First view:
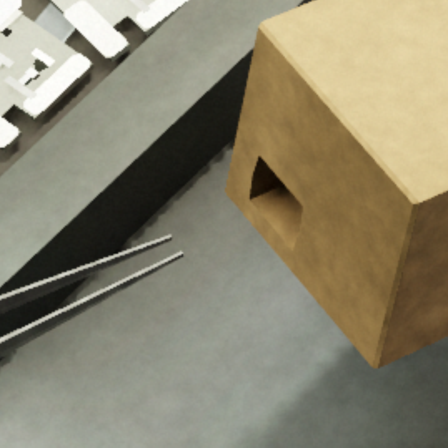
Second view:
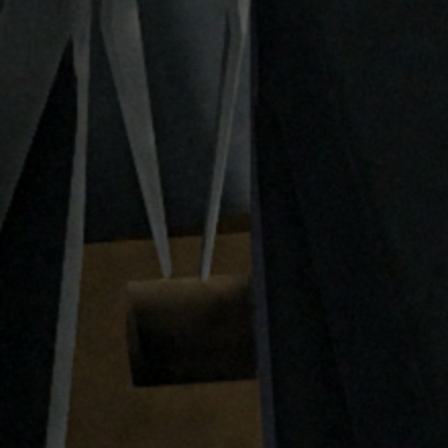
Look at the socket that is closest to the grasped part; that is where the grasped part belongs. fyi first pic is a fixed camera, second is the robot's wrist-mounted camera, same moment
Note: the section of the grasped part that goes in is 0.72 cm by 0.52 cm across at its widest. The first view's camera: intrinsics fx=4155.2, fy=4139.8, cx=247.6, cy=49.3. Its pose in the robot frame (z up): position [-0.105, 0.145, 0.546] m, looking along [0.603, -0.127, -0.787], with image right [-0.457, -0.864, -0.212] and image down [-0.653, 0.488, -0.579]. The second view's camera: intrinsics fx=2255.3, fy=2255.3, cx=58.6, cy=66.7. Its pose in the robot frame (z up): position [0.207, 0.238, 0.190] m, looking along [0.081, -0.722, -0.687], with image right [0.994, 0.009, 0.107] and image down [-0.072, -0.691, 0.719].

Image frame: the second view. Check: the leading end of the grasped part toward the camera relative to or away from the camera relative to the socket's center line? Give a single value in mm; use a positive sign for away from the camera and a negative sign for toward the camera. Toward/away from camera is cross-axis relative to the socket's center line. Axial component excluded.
0.0

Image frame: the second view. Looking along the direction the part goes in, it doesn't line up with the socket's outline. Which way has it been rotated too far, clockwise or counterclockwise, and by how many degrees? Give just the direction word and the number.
clockwise 9

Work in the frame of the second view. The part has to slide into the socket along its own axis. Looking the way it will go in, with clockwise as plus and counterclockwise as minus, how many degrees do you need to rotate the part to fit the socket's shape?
-9°

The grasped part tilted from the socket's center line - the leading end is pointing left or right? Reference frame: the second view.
Left

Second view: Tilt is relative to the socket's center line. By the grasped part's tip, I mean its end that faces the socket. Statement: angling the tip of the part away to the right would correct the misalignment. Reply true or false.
true

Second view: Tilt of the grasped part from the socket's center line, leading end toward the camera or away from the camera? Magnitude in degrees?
Toward, 4°
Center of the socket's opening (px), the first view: (275,202)
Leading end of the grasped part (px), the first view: (176,245)
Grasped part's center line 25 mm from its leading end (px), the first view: (22,315)
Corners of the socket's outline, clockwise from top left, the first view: (257,152), (304,208), (294,253), (247,197)
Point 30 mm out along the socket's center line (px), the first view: (99,279)
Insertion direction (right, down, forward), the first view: [0.82, -0.33, 0.47]
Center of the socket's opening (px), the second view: (191,330)
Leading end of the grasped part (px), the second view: (185,274)
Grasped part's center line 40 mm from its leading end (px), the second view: (180,50)
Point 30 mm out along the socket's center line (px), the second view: (180,223)
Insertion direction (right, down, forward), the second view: [0.08, 0.38, 0.92]
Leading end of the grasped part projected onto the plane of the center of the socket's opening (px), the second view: (191,330)
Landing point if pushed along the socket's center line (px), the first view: (276,202)

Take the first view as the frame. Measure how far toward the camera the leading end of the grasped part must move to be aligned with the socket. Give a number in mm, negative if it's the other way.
-0.1
